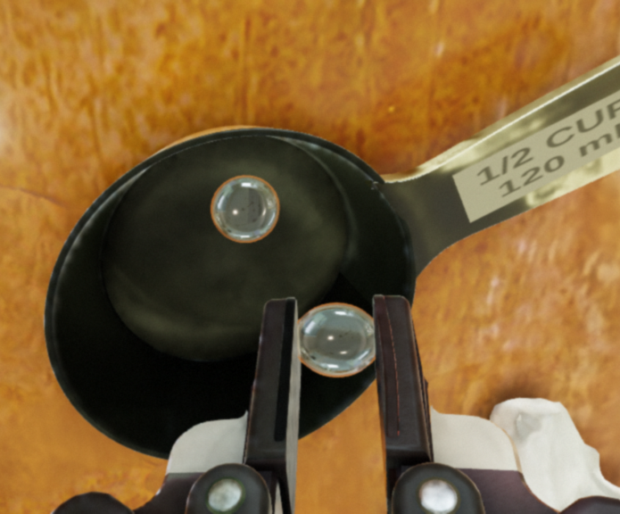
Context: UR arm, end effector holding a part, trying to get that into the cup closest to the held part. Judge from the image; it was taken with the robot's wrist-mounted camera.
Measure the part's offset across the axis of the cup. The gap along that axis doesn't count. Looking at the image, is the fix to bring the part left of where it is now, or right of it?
The fix is to bring it left.
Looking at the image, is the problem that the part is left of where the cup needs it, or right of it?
It's right of it.
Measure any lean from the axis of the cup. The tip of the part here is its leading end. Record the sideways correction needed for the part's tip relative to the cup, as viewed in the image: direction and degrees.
Left, 15°
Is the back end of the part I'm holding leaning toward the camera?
No.
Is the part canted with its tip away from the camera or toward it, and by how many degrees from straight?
Tip toward the camera, 13°
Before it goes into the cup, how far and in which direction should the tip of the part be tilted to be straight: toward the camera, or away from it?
13° away from the camera
